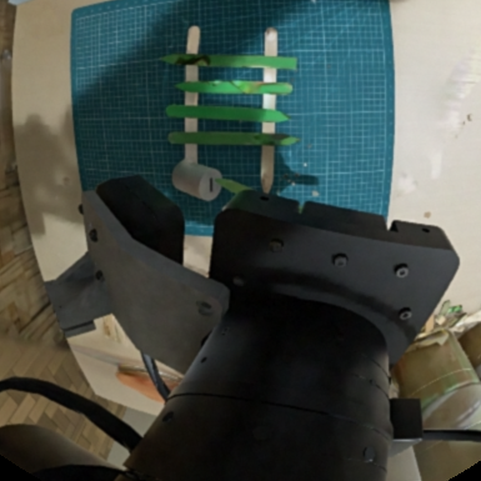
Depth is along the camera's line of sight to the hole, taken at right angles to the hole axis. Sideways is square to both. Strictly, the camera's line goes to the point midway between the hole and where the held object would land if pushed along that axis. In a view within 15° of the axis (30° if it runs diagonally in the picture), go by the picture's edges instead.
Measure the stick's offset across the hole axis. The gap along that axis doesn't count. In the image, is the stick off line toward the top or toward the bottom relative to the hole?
Toward the top

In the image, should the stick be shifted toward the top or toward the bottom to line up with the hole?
Toward the bottom

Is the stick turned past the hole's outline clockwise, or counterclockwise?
counterclockwise

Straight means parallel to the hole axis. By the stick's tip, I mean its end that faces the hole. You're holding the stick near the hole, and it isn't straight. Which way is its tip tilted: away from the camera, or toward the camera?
toward

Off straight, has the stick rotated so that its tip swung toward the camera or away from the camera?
Toward the camera
